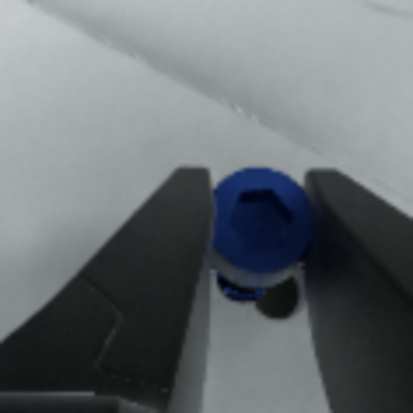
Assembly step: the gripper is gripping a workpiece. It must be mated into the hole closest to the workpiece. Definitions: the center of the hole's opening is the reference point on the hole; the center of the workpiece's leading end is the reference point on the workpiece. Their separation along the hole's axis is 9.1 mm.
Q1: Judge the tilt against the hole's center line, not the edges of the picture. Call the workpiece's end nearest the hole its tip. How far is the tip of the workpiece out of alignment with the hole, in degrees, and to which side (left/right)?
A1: 3 degrees, left
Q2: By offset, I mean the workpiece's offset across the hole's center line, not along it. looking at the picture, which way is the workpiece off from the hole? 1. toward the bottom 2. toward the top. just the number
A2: 2
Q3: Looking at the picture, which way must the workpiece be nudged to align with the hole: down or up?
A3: Down
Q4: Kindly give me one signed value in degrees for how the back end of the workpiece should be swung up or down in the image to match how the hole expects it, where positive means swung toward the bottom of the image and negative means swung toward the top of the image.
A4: +9°
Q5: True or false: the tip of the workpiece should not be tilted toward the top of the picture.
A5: False
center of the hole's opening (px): x=278, y=289
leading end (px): x=242, y=274
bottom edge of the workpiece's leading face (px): x=243, y=303
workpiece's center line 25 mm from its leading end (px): x=257, y=225
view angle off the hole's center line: 5 degrees
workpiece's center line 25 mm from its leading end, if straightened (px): x=248, y=257
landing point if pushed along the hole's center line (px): x=240, y=278
